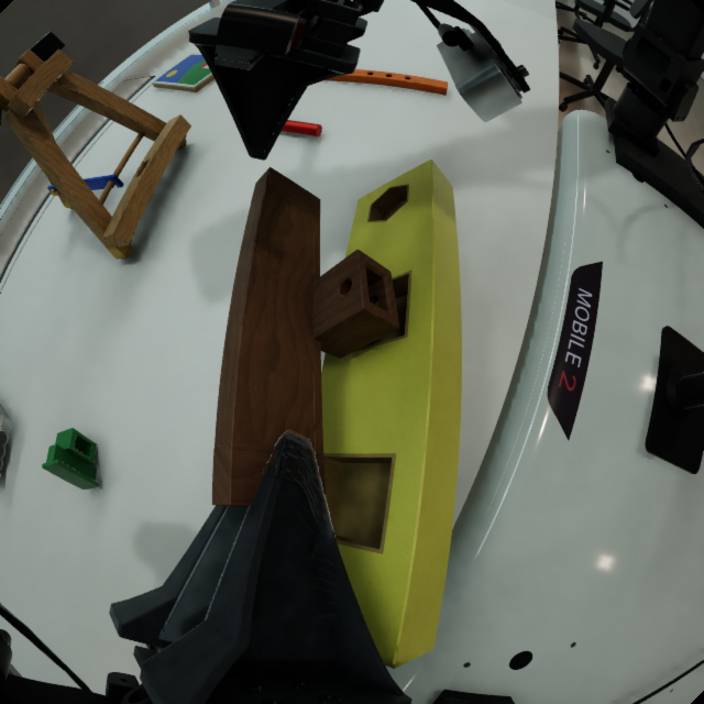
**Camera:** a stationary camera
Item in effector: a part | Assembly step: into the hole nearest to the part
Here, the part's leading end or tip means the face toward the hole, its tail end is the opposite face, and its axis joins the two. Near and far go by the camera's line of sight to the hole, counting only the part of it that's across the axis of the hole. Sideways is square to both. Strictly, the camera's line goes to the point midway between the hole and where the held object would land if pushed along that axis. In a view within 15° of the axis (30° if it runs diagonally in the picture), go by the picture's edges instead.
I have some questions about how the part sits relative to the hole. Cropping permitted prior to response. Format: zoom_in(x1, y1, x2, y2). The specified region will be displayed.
zoom_in(220, 190, 440, 410)
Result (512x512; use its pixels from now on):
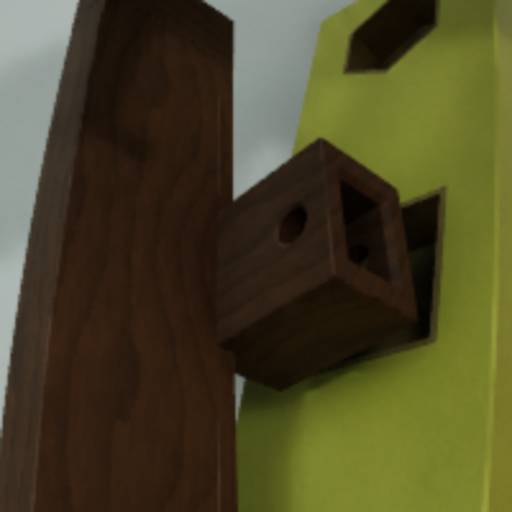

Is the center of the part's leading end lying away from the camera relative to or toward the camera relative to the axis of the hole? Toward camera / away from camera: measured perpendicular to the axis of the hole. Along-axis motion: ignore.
Toward

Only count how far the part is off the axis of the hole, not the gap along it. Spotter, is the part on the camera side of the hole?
Yes

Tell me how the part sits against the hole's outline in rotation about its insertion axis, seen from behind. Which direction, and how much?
Counterclockwise, 9 degrees

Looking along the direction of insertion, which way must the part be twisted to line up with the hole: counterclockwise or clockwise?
clockwise

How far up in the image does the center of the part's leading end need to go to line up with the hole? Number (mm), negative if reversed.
3

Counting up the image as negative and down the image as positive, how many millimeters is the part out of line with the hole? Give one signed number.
+3 mm
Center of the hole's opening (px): (357, 287)
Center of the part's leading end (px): (339, 291)
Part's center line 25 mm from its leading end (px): (232, 235)
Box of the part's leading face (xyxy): [275, 188, 419, 392]
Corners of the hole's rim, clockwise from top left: (301, 248), (439, 193), (429, 337), (277, 379)
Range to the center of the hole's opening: 14.7 cm
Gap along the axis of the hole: 6 mm
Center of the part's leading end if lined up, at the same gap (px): (337, 271)
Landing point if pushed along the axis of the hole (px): (359, 306)
